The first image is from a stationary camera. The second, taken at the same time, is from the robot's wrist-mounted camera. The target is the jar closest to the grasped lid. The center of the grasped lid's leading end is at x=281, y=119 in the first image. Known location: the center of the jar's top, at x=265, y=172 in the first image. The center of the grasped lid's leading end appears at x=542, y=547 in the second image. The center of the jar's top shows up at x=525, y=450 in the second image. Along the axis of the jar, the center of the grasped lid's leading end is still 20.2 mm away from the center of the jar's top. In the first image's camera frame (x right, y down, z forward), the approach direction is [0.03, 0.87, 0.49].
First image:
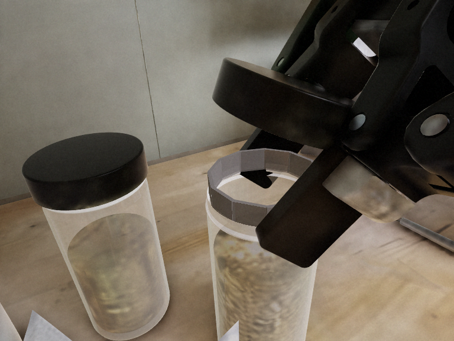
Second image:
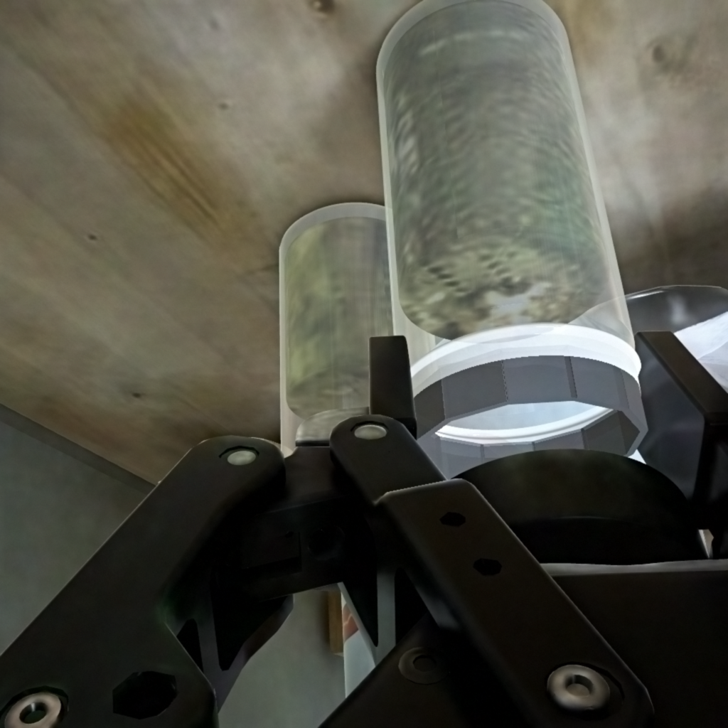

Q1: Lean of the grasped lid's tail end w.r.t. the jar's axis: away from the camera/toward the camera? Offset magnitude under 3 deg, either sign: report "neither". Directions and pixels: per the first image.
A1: Away
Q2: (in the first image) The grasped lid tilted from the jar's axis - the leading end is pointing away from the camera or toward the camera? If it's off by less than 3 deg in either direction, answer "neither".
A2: Toward
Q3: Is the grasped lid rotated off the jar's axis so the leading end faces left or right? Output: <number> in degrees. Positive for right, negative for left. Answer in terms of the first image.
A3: -18
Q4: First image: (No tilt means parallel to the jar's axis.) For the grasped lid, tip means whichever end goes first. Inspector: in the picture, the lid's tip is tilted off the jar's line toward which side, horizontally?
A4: Left
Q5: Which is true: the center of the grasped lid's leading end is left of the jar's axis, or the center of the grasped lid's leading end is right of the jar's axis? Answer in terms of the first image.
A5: Right
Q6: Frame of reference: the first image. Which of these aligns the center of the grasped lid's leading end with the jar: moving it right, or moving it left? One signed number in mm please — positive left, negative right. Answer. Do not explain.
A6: 5
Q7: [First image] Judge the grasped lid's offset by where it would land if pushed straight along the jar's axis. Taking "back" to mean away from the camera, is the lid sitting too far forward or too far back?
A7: too far back
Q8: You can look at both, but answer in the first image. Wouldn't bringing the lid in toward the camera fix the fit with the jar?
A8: Yes
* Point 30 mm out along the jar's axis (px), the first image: x=268, y=92
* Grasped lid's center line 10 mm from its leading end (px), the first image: x=292, y=91
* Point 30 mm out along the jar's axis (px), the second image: x=551, y=612
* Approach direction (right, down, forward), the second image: [-0.06, -0.88, 0.48]
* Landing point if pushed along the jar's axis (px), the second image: x=525, y=439
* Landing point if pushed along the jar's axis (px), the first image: x=277, y=169
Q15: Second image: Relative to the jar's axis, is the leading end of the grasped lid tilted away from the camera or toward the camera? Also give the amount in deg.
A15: Away, 20 deg
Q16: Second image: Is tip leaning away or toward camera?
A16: away
